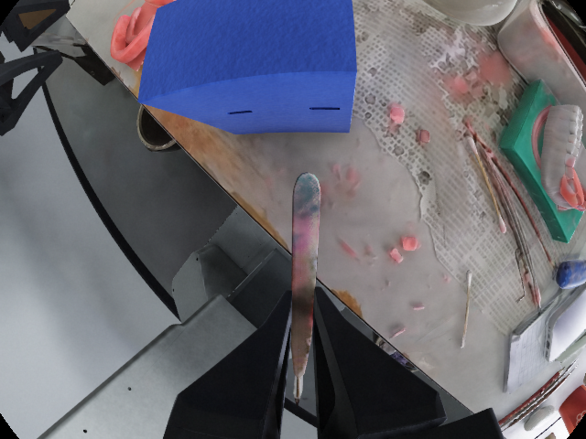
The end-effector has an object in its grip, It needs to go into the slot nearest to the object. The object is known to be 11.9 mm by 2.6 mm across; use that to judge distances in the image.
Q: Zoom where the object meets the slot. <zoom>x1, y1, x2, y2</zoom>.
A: <zoom>160, 70, 380, 290</zoom>
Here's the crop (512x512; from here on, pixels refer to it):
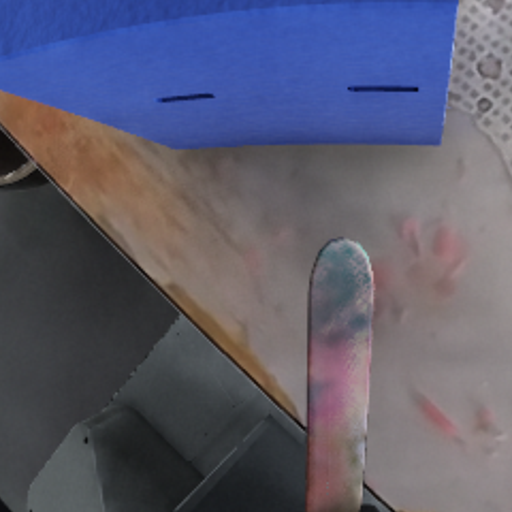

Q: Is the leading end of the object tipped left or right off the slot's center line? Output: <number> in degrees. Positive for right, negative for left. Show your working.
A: Leading end at [342, 236]
50 mm back along its center line: [333, 499]
If it were straight, that would be at [333, 495]
The difference has a component of 0.4 px right
At about 5.09 px/mm, that's 0.4 / 5.09 = 0.1 mm
Its rear end leans asin(0.1 / 50) = 0° that way
Answer: 0

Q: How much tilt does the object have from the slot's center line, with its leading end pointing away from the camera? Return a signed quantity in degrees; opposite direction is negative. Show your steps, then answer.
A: Leading end at [342, 236]
50 mm back along its center line: [333, 499]
If it were straight, that would be at [333, 495]
The difference has a component of 4.1 px towards the camera
At about 2.15 px/mm, that's 4.1 / 2.15 = 1.9 mm
Its rear end leans asin(1.9 / 50) = 2° that way, so its leading end points away from the camera
Answer: 2
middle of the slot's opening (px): [383, 88]
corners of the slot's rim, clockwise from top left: [346, 86], [418, 86], [418, 92], [349, 91]
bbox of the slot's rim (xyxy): [346, 86, 418, 92]
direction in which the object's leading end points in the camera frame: [0.03, -0.99, -0.14]
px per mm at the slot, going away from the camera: 1.5
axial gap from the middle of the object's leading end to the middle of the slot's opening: 27.5 mm
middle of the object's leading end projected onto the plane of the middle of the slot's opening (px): [346, 89]
